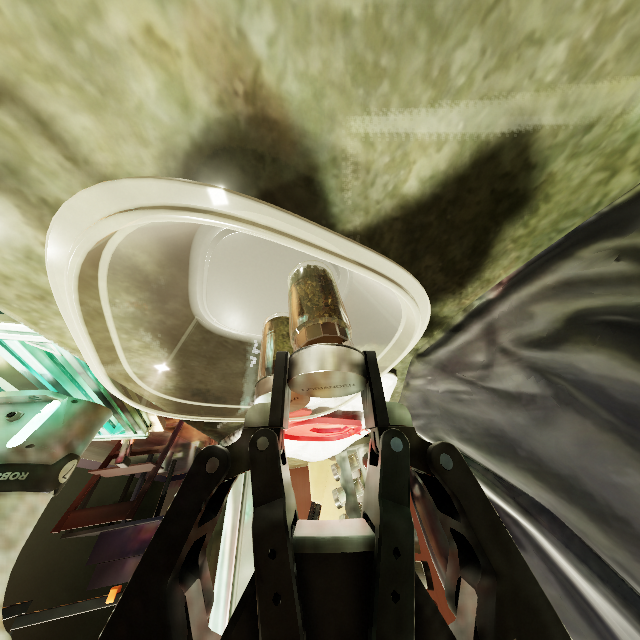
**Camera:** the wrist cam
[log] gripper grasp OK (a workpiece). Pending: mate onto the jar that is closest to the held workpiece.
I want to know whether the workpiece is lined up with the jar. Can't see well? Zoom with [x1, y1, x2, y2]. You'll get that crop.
[290, 290, 400, 400]
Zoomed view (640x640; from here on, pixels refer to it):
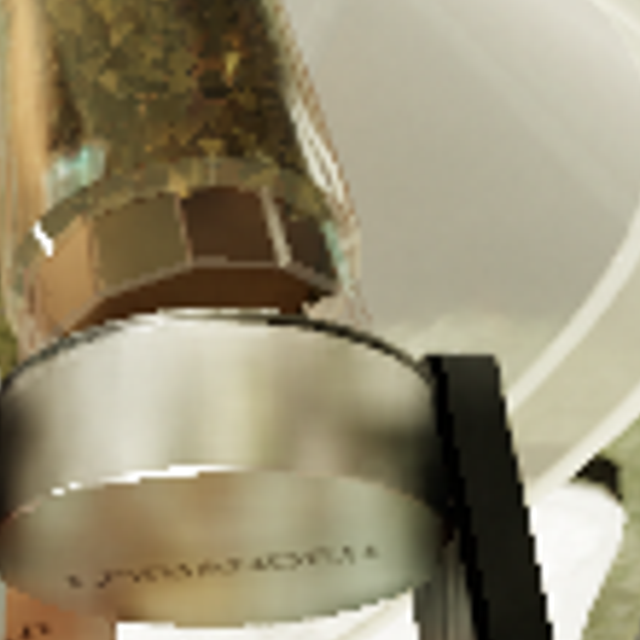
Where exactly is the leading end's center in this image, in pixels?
(214, 419)
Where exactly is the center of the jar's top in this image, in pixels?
(202, 377)
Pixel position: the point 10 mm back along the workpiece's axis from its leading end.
(218, 517)
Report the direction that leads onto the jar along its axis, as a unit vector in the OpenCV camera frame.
[-0.14, -0.70, 0.70]
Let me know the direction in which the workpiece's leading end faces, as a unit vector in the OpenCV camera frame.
[-0.02, -0.80, 0.61]
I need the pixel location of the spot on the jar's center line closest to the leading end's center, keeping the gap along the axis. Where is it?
(212, 431)
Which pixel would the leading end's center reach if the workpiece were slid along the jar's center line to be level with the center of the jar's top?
(204, 365)
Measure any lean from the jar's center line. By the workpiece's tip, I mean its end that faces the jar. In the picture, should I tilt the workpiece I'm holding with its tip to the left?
Yes
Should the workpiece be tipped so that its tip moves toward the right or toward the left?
Its tip should move toward the left.
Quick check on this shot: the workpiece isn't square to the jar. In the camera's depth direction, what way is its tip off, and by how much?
Toward the camera, 7°
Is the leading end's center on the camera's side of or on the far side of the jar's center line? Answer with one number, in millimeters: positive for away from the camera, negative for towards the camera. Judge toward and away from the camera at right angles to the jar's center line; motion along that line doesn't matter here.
-2.1
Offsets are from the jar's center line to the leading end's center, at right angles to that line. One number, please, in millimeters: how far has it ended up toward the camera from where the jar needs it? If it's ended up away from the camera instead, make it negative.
+2.1 mm
